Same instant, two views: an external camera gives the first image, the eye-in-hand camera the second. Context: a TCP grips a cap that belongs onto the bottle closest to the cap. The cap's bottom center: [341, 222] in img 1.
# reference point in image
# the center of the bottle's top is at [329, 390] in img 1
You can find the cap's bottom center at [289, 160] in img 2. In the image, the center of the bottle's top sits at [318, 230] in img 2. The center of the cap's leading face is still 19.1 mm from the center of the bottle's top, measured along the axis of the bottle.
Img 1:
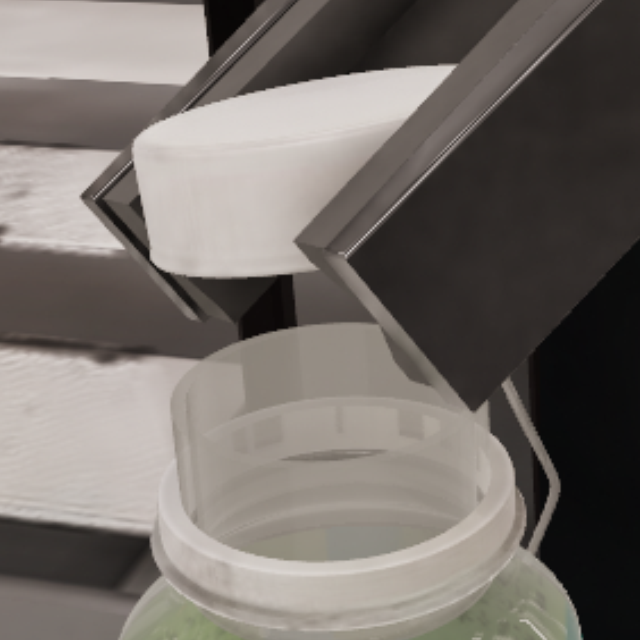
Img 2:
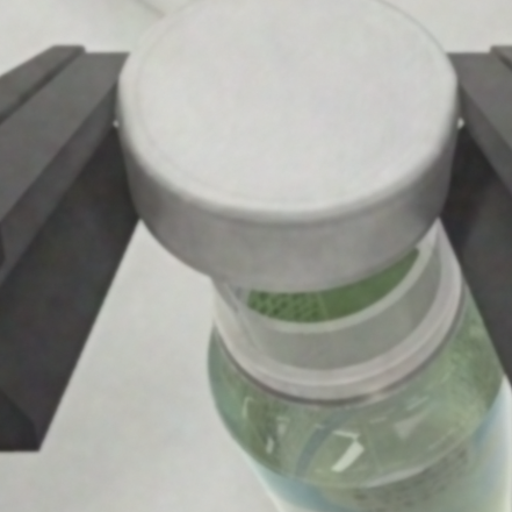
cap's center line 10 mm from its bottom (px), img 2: [288, 101]
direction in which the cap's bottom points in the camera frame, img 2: [-0.01, 0.55, 0.83]
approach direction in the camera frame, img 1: [0.04, 0.90, 0.43]
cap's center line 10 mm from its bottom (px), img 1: [324, 129]

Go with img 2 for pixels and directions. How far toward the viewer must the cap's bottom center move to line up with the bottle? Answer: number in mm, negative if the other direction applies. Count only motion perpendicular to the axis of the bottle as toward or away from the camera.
-2.9

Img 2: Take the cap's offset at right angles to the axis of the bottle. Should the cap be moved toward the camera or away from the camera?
away from the camera
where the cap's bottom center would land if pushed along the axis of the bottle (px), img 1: [352, 383]
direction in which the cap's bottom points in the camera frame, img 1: [0.16, 0.95, 0.27]

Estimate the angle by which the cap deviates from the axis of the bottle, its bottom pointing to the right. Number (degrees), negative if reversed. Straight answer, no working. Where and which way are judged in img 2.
-12

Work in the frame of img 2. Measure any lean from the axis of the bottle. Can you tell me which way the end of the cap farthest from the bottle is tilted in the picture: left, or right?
Right
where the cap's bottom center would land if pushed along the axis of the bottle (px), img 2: [317, 247]
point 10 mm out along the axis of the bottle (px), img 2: [304, 187]
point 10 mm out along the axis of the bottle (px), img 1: [322, 307]
